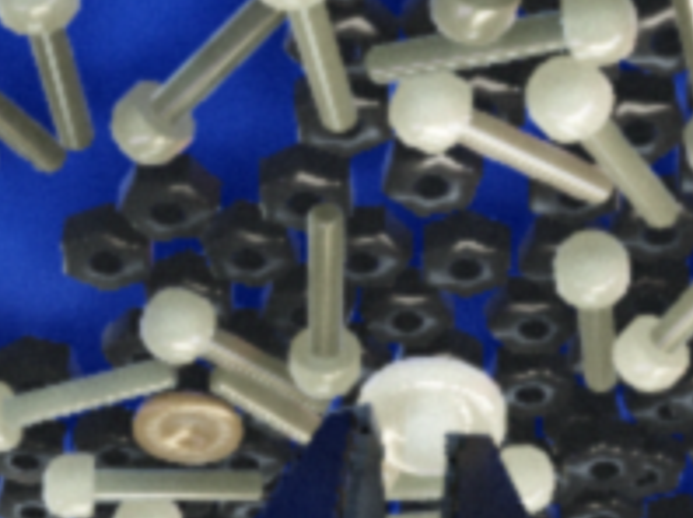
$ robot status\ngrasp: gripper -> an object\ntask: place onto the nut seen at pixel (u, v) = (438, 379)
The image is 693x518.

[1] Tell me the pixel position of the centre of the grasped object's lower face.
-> x=431, y=410
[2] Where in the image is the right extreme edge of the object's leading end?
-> x=505, y=412
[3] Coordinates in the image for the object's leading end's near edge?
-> x=432, y=356
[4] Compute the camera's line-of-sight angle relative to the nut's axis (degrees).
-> 53 degrees
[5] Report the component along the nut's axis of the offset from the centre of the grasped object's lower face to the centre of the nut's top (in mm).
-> 16.7 mm
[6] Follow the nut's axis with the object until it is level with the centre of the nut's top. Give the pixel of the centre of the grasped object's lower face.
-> x=432, y=248
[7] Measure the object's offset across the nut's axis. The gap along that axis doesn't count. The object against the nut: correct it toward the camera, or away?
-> away
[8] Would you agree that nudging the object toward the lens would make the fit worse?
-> Yes
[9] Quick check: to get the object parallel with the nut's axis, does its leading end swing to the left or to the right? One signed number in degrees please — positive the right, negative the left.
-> -2
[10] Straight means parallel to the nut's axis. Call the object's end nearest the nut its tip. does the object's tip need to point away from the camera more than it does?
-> no
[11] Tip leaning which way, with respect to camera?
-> Away from the camera.
